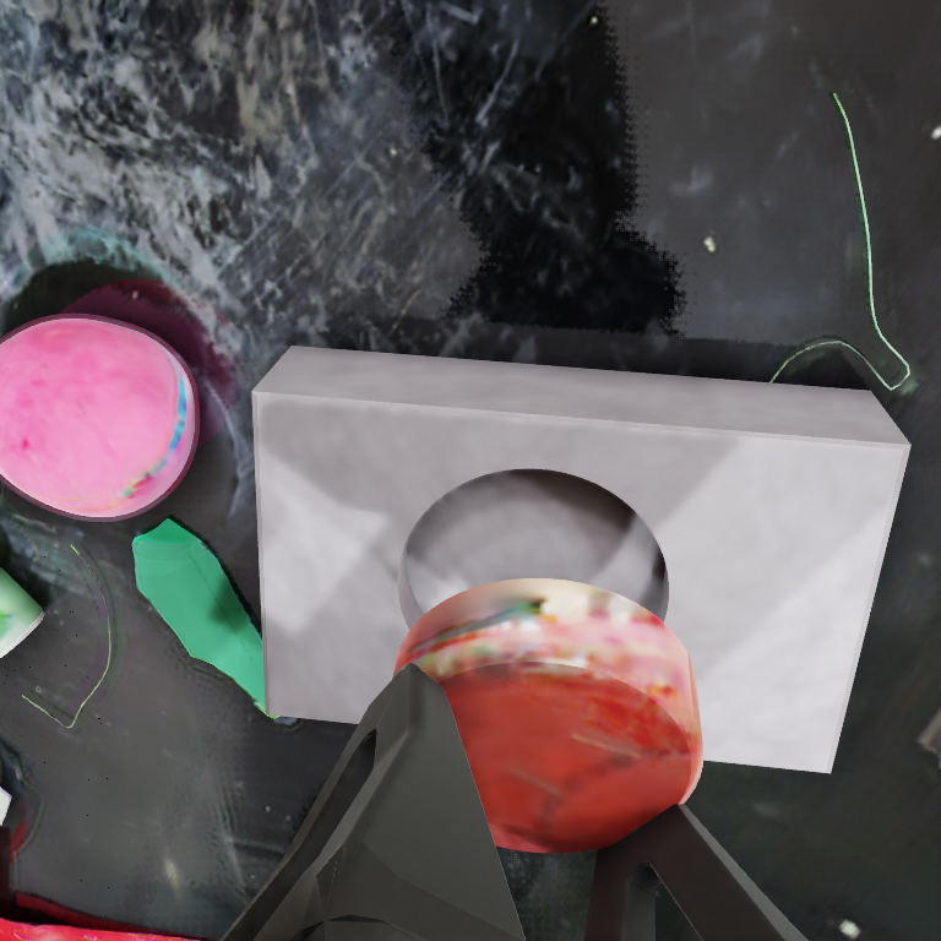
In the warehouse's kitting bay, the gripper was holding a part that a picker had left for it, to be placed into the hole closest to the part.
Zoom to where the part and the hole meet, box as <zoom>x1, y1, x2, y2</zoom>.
<zoom>300, 360, 860, 920</zoom>
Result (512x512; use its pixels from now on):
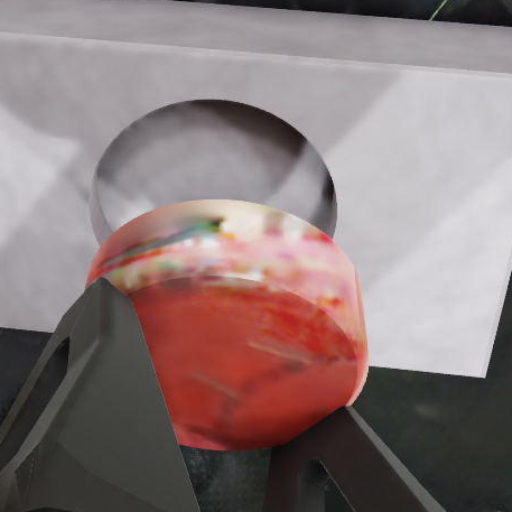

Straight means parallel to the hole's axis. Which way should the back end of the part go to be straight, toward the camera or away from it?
Toward the camera, by 12°.

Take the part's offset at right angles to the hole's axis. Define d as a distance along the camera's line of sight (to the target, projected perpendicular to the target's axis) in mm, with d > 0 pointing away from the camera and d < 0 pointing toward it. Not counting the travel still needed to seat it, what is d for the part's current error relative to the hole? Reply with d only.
0.7

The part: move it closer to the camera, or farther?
Closer

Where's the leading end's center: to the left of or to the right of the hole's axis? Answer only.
right

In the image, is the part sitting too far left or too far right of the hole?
Right
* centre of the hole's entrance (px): (211, 212)
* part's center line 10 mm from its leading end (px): (220, 334)
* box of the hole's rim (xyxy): [89, 99, 337, 313]
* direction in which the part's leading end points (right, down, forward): [0.10, -0.59, 0.80]
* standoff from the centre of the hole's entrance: 28.6 mm
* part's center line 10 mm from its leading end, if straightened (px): (220, 326)
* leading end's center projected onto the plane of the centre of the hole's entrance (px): (227, 216)
